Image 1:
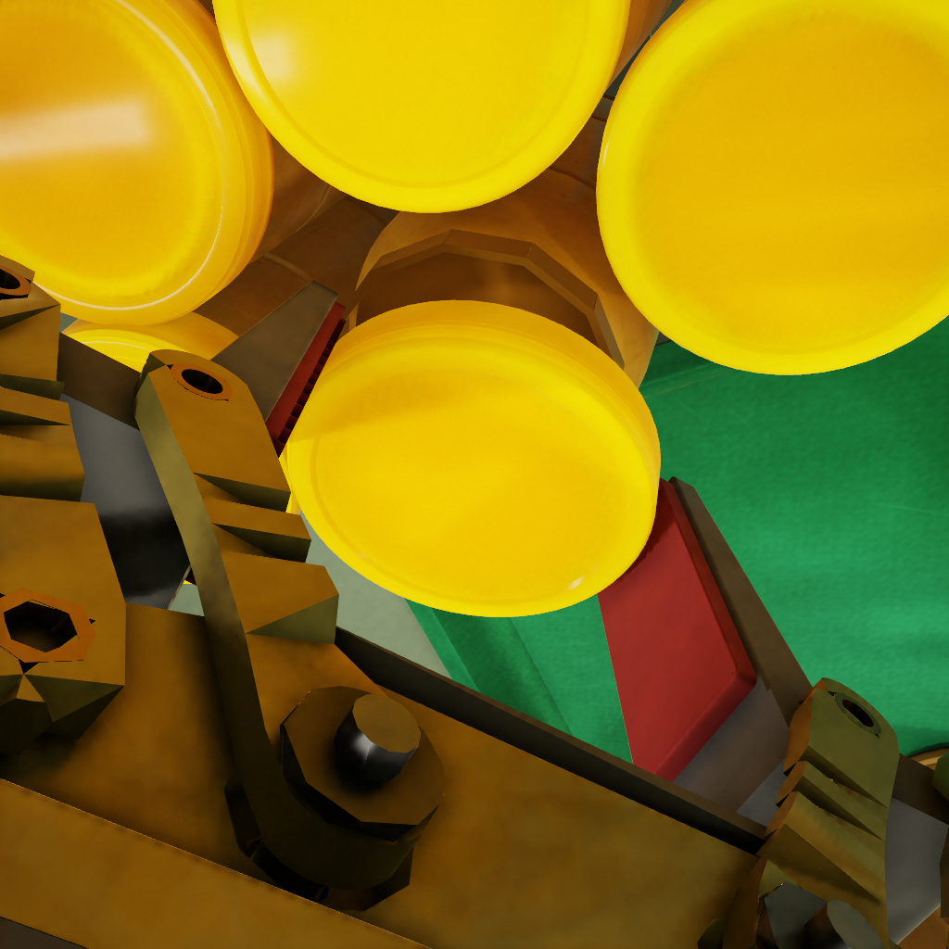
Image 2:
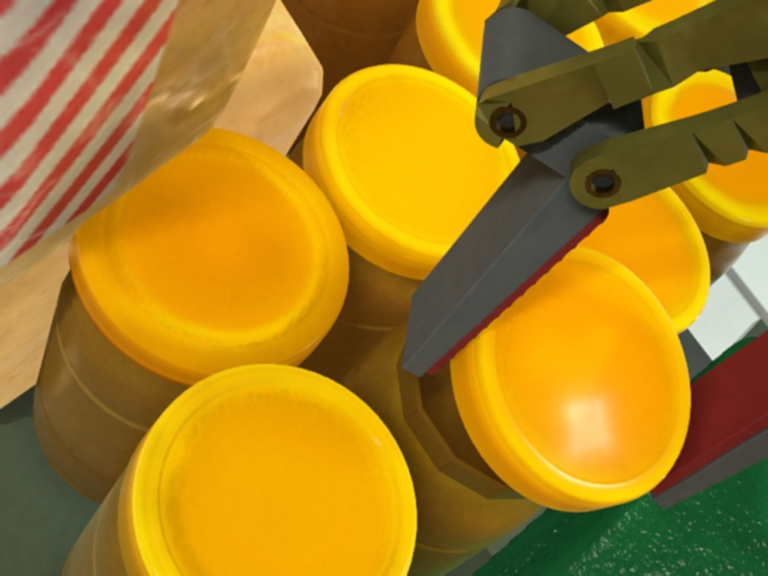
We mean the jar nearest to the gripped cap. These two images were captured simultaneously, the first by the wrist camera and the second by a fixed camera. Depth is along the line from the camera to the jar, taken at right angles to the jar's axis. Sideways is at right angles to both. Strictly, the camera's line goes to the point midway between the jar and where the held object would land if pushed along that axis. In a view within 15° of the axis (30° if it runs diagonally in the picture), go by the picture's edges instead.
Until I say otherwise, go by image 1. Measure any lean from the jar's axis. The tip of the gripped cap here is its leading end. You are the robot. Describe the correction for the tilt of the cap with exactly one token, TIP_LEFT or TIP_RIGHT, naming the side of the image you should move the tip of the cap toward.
TIP_RIGHT
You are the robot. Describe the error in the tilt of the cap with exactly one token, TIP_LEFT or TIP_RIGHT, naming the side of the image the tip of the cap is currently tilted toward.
TIP_LEFT
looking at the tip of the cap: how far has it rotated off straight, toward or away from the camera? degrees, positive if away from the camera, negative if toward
-7°
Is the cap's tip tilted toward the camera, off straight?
Yes.
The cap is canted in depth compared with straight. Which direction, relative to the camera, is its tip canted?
Toward the camera
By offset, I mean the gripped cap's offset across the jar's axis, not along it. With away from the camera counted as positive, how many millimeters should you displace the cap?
-2.6 mm
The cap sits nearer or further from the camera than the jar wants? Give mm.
Further, 2.6 mm.
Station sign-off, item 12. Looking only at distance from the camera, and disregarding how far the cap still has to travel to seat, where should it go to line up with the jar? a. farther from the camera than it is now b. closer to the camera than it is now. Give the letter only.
b
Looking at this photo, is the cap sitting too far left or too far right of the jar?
It's sitting too far right.
